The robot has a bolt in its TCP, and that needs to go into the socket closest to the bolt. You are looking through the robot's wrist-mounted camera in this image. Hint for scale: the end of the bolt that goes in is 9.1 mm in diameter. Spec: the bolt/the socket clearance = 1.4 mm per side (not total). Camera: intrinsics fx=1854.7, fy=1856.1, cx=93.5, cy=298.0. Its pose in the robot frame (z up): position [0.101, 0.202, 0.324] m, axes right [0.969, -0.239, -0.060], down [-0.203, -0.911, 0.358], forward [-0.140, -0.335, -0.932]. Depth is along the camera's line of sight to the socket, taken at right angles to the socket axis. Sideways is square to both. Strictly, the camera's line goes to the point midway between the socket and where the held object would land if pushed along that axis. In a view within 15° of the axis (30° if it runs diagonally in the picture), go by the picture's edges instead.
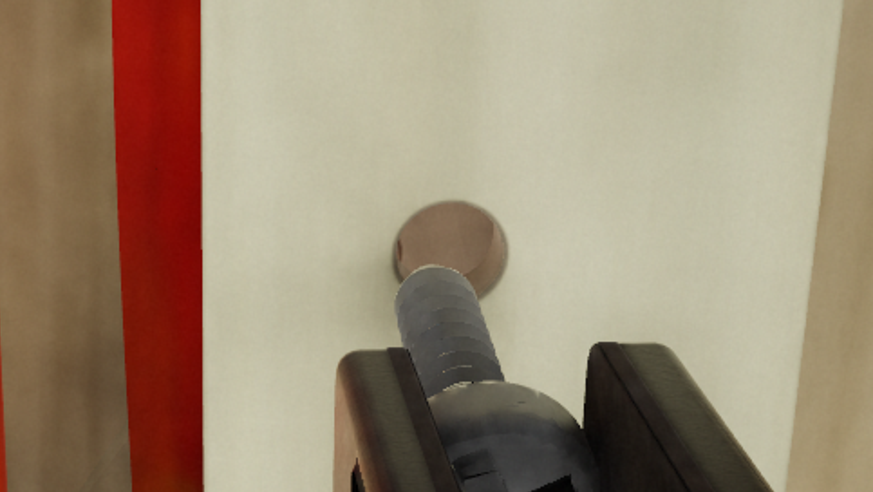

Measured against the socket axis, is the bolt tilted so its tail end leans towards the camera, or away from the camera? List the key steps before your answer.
If it were straight, the bolt would be seen about 22° from end-on
It's seen about 26° from end-on
Its tail end leans 26 - 22 = 4° away from the camera, so its leading end points towards the camera
So: away

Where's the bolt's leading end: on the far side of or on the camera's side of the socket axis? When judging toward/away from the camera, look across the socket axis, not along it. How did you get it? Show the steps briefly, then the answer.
Leading end at (430, 287), socket at (450, 255)
Gap along the axis ≈ 2.1 mm
Pushed straight in, it lands at (428, 280)
Its miss has a component of 17.2 px away from the camera
Scale that way ≈ 8.17 px/mm
Offset = 17.2 / 8.17 = 2.1 mm
So: far side

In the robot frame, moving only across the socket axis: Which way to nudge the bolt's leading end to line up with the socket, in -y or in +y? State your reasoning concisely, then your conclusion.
Move right ≈ 3.3 mm, along [0.99, 0.12, 0.00]
Move away from the camera ≈ -2.1 mm, along [0.12, -0.99, 0.00]
y: 3.3 × 0.12 + -2.1 × -0.99 = 2.5 mm
So: +y

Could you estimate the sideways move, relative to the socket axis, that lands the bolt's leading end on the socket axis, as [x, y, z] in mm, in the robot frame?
[3.0, 2.5, 0.0]

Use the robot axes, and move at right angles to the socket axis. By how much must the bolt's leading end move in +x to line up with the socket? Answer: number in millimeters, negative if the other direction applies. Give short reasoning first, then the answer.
Move right ≈ 3.3 mm, along [0.99, 0.12, 0.00]
Move away from the camera ≈ -2.1 mm, along [0.12, -0.99, 0.00]
x: 3.3 × 0.99 + -2.1 × 0.12 = 3.0 mm
So: 3.0

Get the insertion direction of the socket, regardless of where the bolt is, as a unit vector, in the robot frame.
[0.00, 0.00, -1.00]

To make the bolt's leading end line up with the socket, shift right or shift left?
right

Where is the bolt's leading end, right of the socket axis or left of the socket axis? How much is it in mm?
3.3 mm left
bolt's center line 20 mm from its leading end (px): (453, 367)
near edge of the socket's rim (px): (434, 207)
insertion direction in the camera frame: [0.06, -0.36, 0.93]
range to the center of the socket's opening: 21.5 cm
